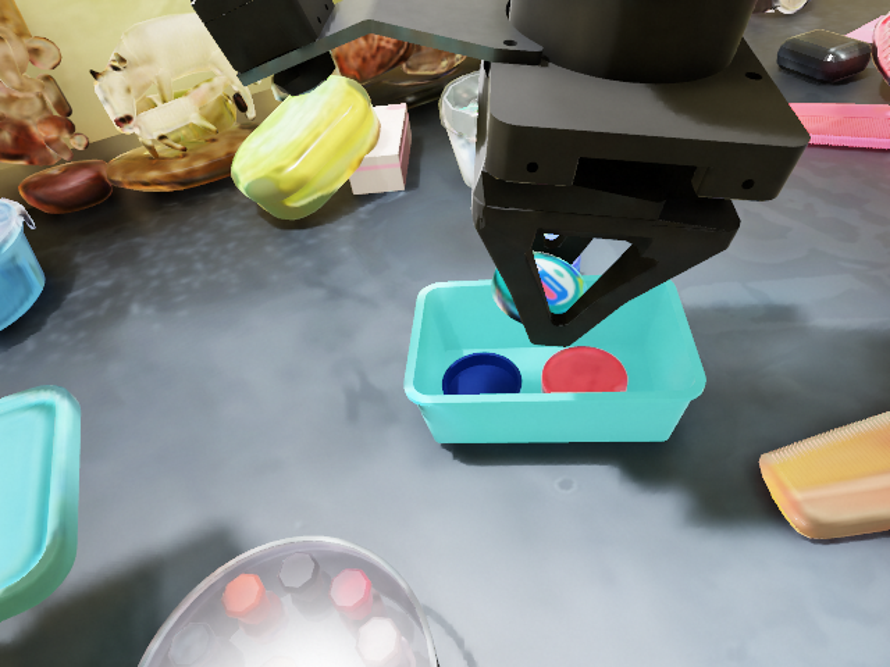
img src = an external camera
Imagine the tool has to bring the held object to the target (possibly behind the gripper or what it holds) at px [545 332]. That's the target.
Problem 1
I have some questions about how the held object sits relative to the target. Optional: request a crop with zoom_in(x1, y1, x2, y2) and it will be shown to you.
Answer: zoom_in(310, 137, 840, 667)
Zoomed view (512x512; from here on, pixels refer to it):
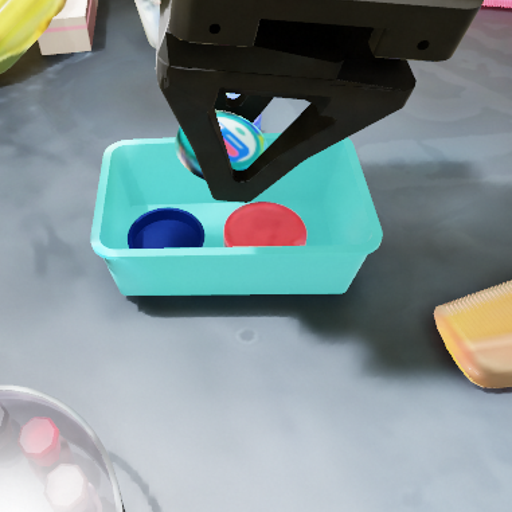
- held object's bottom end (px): [219, 151]
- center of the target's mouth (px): [227, 188]
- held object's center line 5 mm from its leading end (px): [223, 142]
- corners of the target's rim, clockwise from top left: [112, 145], [341, 135], [376, 244], [97, 250]
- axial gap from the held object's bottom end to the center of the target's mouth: 15.9 mm
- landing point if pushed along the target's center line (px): [220, 179]
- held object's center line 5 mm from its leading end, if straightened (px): [219, 141]
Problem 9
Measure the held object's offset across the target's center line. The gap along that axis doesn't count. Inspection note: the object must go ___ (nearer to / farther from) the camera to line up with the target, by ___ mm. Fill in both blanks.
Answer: Nearer to, 5.3 mm
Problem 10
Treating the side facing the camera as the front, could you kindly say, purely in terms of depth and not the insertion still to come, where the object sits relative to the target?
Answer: Behind it
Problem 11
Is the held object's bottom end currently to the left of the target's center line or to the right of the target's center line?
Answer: left
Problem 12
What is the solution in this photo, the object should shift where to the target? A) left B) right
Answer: B
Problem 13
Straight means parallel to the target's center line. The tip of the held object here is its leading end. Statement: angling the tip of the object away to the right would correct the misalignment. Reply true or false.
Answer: true
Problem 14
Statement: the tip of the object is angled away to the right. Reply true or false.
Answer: false
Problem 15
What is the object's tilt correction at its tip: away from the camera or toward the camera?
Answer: The tip needs 3° toward the camera.
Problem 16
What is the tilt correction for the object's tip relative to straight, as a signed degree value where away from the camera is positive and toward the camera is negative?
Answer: -3°
